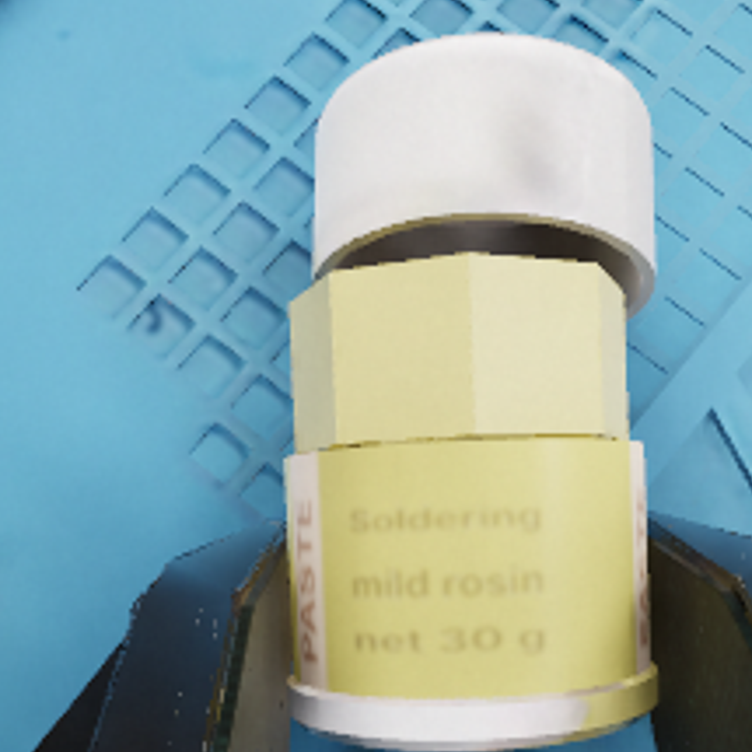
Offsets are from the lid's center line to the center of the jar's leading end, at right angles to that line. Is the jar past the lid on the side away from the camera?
No
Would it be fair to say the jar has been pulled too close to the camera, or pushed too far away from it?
pulled
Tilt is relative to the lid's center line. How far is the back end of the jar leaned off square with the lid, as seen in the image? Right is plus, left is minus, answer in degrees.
2°
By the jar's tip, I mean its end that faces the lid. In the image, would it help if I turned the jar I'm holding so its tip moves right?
Yes
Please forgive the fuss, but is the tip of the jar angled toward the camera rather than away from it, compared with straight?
Yes
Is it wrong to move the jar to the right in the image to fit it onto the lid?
No
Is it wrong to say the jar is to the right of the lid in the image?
Yes
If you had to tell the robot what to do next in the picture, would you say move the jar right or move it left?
I'd say move it right.
